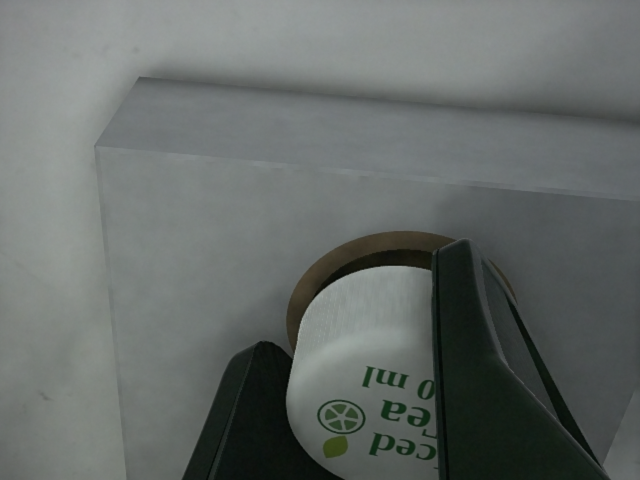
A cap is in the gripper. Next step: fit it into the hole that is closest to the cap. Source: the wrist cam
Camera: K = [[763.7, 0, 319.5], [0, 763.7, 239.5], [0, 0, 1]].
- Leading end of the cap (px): [398, 348]
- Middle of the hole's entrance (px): [401, 327]
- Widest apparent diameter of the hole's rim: 191 px
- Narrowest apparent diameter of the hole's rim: 146 px
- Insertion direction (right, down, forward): [0.05, -0.55, 0.83]
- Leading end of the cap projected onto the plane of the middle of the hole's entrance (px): [396, 305]

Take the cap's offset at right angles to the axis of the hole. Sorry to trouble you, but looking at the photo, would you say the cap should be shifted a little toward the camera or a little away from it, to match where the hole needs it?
away

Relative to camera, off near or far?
Near

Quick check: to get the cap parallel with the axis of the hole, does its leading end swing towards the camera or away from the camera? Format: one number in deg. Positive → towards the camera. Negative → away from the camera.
+1

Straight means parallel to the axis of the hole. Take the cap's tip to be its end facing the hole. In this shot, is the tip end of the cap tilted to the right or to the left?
It's tilted to the right.

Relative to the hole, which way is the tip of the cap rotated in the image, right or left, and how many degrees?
Right, 4 degrees
